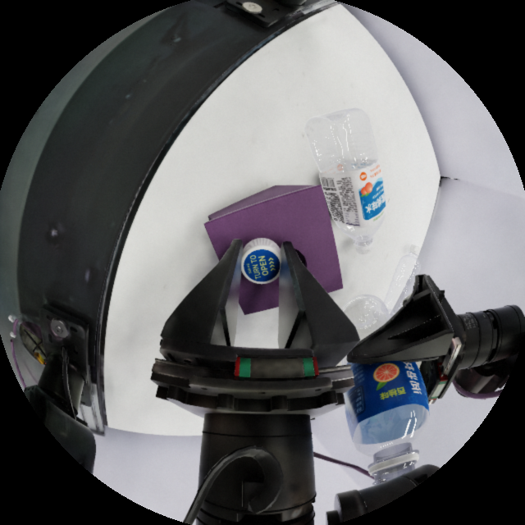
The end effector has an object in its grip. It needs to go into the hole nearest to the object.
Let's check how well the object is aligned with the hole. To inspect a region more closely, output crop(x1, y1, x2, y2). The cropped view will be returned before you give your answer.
crop(190, 190, 370, 370)
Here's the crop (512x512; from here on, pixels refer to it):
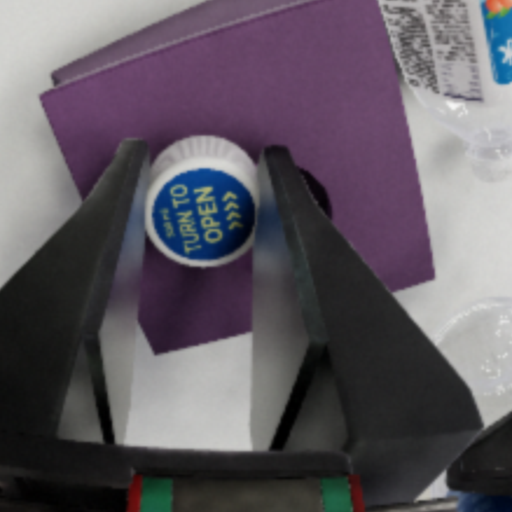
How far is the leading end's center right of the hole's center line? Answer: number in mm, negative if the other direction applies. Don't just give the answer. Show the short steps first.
Leading end at x=203, y=189, hole at x=271, y=220
Gap along the axis ≈ 2.7 mm
Pushed straight in, it lands at x=203, y=186
Its miss has a component of 67.1 px left
Scale that way ≈ 3.66 px/mm
Offset = 67.1 / 3.66 = 18.3 mm
Final answer: -18.3
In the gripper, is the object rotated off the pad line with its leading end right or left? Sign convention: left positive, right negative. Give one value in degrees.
0
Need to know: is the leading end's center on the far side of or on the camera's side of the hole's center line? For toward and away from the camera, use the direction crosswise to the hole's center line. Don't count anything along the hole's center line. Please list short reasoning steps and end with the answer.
Leading end at x=203, y=189, hole at x=271, y=220
Gap along the axis ≈ 2.7 mm
Pushed straight in, it lands at x=203, y=186
Its miss has a component of 35.9 px towards the camera
Scale that way ≈ 3.4 px/mm
Offset = 35.9 / 3.4 = 10.6 mm
Final answer: camera's side
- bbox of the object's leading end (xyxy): [146, 135, 259, 239]
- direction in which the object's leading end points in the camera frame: [-0.02, -0.43, 0.90]
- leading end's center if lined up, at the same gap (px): x=271, y=224
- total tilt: 5°
